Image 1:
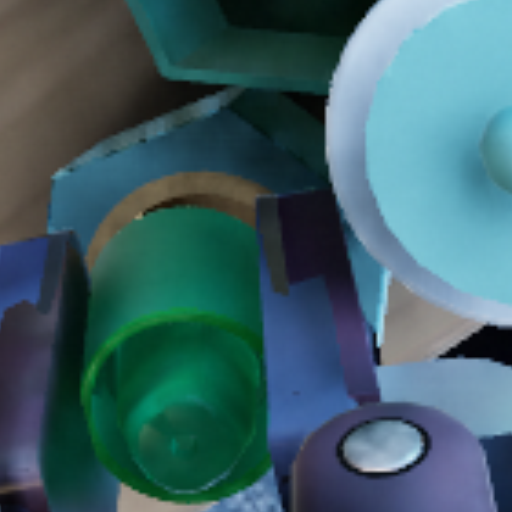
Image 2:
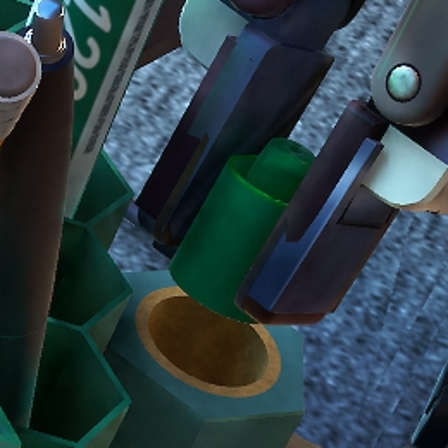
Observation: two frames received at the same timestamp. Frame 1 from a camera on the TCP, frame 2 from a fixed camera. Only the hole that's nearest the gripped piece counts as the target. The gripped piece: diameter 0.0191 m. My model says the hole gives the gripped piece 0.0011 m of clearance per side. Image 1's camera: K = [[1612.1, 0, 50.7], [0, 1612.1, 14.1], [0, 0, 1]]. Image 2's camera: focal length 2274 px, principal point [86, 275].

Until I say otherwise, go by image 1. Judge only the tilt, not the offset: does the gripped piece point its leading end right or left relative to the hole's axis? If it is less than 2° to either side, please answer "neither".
Left
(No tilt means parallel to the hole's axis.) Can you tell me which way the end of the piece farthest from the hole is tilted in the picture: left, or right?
Right
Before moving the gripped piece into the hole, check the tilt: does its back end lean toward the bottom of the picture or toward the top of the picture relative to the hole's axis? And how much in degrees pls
Down, 10°
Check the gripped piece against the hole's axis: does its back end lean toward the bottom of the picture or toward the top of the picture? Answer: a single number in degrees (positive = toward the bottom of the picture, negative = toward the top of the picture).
10
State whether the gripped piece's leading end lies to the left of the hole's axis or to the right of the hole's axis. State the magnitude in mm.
Right, 0.2 mm
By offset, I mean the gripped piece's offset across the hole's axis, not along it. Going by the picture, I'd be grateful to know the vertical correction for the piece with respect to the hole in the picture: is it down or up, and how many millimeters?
Down, 2.6 mm
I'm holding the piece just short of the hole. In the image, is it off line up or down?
up
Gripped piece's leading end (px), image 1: [188, 301]
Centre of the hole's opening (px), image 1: [205, 298]
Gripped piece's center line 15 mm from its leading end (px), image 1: [186, 376]
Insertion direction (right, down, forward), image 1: [0.25, -0.07, 0.97]
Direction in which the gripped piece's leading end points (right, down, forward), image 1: [0.09, -0.25, 0.96]
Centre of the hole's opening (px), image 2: [208, 340]
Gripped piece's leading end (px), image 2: [222, 291]
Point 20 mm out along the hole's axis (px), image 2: [255, 251]
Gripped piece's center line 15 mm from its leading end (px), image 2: [262, 213]
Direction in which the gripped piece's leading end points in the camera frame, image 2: [-0.40, 0.83, 0.39]
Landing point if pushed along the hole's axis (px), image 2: [196, 342]
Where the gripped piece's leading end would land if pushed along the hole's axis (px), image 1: [207, 273]
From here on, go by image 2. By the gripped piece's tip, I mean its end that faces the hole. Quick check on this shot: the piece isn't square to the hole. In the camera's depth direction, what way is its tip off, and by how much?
Toward the camera, 13°
